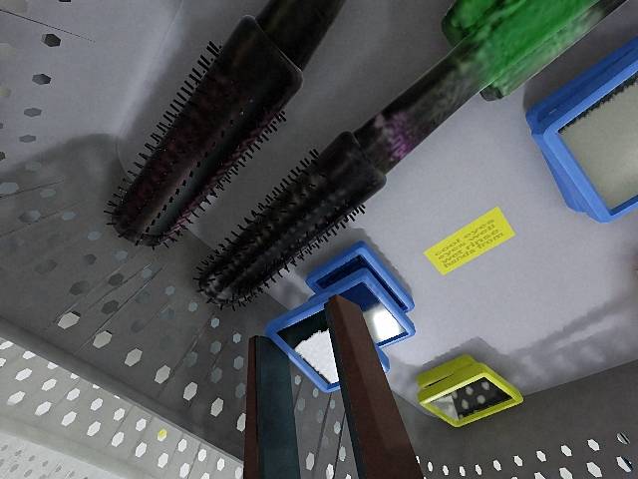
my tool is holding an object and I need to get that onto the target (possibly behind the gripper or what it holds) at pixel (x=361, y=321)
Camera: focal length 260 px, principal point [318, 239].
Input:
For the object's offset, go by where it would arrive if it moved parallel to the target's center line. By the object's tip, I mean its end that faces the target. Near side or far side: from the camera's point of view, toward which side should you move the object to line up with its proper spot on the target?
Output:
Far side

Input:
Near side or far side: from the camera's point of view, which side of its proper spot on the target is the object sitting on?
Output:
Near side

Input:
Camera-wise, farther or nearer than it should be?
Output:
Nearer

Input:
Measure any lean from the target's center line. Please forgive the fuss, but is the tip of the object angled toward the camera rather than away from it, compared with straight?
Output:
No

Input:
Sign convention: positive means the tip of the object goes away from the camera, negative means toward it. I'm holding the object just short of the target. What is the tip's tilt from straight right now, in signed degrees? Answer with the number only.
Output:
2

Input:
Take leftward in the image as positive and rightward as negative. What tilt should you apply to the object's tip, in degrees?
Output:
2°

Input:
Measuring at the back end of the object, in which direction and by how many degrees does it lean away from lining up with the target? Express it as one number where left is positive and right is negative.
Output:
+2°

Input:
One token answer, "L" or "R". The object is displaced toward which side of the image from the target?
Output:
L

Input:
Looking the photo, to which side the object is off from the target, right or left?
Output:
Left

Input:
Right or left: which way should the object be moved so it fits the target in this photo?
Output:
right
